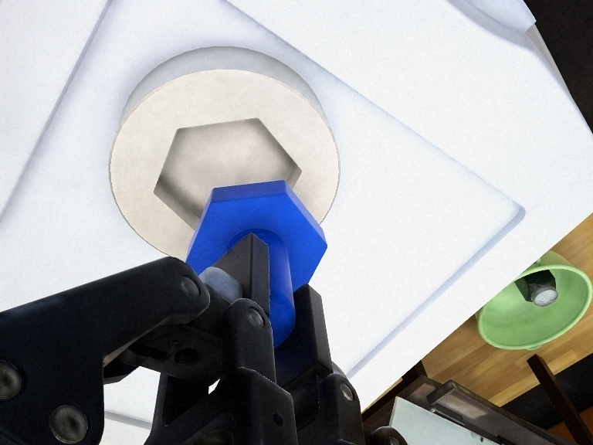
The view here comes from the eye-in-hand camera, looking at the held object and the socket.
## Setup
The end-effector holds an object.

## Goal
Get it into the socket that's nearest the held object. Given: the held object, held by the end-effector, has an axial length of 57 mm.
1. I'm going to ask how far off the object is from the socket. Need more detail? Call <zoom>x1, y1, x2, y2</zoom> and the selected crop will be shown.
<zoom>70, 70, 360, 360</zoom>
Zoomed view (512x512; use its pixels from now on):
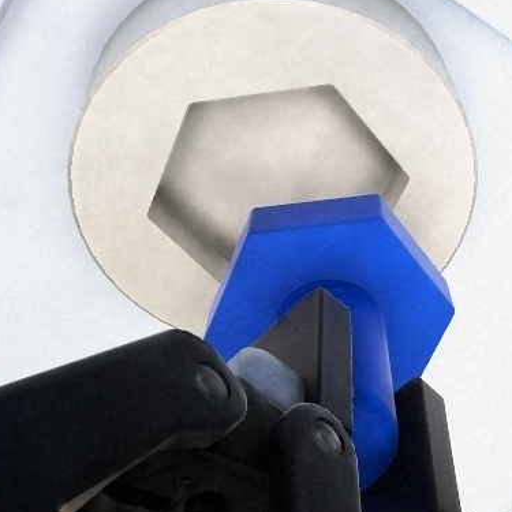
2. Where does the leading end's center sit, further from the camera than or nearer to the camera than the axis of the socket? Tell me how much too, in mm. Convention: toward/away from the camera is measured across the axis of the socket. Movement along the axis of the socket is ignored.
16 mm further
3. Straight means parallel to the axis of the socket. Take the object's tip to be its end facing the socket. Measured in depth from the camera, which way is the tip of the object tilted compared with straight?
Away from the camera
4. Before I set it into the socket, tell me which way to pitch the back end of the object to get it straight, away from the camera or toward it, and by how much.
Away from the camera by 11°
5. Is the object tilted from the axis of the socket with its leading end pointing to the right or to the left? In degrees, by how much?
3 deg right
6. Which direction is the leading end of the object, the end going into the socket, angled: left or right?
right
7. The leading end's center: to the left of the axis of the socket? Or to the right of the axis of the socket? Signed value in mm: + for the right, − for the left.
9
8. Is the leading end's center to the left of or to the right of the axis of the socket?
right
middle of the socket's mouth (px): (279, 197)
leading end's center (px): (329, 296)
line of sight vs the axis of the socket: 32 deg
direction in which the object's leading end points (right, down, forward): [-0.08, -0.43, 0.90]
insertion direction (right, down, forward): [-0.13, -0.59, 0.80]
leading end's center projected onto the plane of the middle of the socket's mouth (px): (324, 253)
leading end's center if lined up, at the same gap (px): (281, 238)
